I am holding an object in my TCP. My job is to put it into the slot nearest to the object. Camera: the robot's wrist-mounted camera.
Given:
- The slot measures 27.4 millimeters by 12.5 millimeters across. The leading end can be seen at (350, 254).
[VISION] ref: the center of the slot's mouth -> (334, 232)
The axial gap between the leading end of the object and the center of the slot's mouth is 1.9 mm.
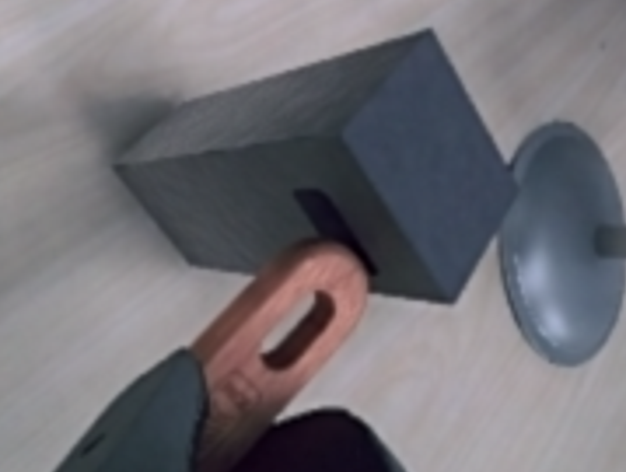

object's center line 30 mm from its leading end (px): (258, 352)
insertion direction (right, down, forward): [0.61, -0.62, 0.50]
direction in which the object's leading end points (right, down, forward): [0.71, -0.68, 0.21]
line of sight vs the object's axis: 79°
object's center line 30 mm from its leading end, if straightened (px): (273, 359)
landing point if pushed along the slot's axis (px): (354, 248)
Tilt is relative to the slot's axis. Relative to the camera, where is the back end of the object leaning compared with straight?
Away from the camera
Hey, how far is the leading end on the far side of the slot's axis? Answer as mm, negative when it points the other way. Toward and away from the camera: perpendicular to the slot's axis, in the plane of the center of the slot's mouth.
0
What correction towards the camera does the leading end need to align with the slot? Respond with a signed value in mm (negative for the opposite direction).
0
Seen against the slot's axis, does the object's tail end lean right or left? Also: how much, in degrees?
left, 6°
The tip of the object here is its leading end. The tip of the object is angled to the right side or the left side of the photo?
It is angled to the right side.
